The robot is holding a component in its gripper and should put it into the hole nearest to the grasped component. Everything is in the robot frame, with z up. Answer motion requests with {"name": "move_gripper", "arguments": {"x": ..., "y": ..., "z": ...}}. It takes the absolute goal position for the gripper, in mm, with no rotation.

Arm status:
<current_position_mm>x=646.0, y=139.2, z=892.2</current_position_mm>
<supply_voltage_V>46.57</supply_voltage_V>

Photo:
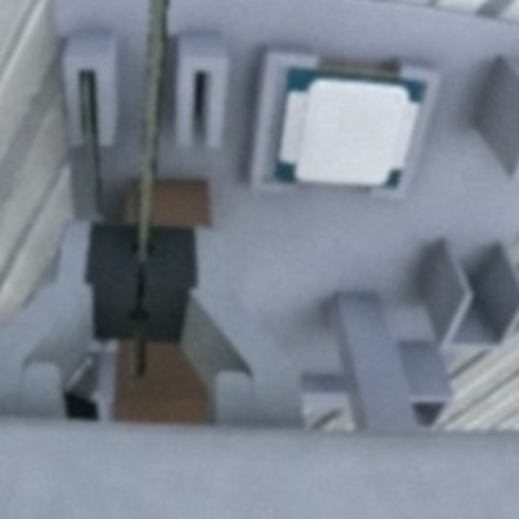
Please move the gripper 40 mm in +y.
{"name": "move_gripper", "arguments": {"x": 646.0, "y": 179.2, "z": 892.2}}

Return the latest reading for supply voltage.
46.57 V
